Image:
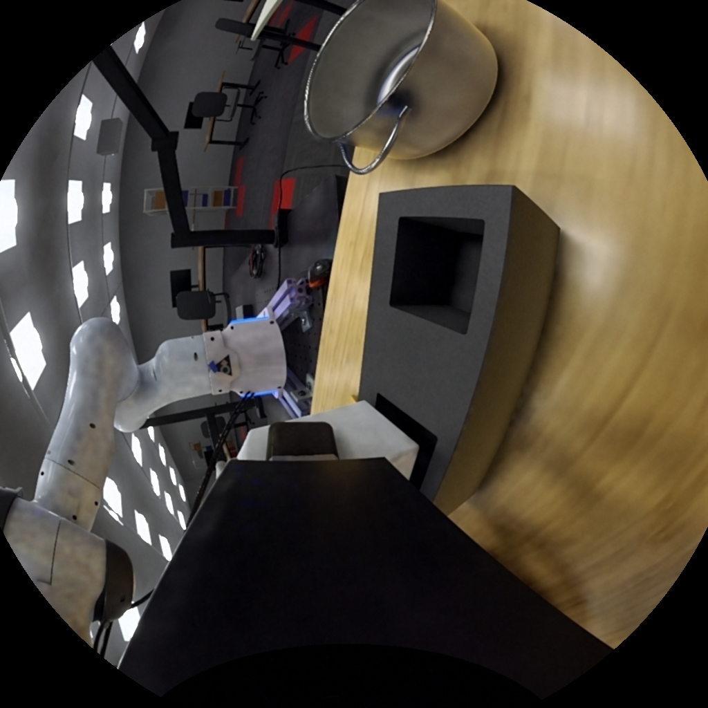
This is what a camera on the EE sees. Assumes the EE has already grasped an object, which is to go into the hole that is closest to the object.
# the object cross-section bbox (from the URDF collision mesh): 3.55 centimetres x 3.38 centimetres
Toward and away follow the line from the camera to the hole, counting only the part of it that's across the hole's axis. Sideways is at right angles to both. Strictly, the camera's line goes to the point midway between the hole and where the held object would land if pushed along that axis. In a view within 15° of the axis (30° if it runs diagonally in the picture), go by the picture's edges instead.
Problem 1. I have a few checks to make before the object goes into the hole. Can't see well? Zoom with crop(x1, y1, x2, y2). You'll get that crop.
crop(330, 370, 500, 540)
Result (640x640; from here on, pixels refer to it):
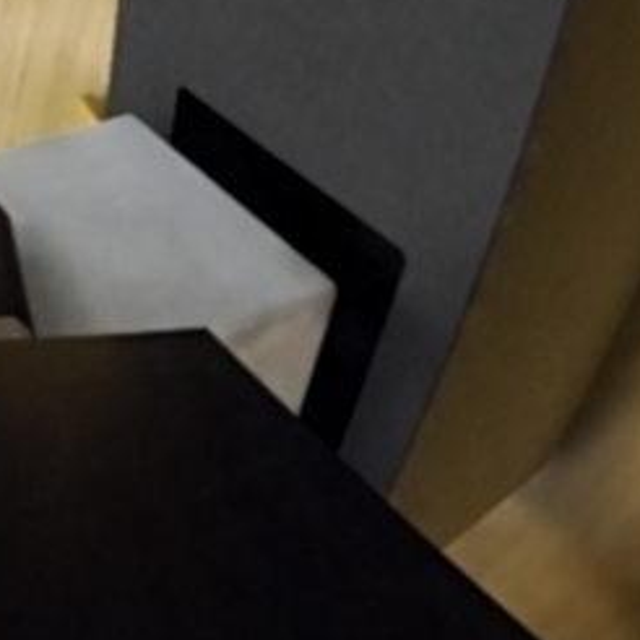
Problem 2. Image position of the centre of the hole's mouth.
(254,284)
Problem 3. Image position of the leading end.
(203,305)
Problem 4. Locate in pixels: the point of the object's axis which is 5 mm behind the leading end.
(168,320)
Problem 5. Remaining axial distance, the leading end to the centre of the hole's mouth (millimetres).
4.6 mm
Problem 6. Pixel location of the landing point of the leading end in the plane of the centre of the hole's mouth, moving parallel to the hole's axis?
(233,292)
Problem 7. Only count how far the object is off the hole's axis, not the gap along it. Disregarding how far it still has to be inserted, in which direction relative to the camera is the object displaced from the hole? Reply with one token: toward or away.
away
